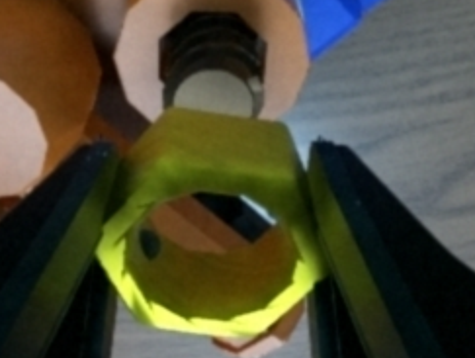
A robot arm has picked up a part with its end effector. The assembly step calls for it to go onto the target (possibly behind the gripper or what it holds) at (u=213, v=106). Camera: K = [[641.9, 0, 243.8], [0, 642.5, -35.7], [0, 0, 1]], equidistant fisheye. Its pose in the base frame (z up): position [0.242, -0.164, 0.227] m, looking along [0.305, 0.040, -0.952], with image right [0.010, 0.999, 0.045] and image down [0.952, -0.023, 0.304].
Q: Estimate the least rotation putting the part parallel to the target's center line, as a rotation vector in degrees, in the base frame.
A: [-1, 5, 0]

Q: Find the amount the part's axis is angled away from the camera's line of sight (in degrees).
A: 34°

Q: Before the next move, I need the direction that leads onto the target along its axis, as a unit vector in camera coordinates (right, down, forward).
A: [-0.05, -0.30, 0.95]

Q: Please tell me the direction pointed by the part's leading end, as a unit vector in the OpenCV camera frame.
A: [-0.03, -0.23, 0.97]

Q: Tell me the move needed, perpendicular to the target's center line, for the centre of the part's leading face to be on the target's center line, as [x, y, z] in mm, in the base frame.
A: [-0.1, 0.2, 0.0]

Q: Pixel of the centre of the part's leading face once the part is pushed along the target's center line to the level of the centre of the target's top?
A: (212, 106)

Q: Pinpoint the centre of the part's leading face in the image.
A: (212, 196)

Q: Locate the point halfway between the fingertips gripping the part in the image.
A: (213, 176)

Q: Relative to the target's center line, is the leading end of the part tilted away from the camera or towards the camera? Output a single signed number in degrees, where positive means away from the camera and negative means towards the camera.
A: +5

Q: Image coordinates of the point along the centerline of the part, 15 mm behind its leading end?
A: (210, 256)

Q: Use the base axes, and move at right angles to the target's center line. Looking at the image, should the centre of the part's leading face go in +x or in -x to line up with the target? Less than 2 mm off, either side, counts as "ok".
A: ok
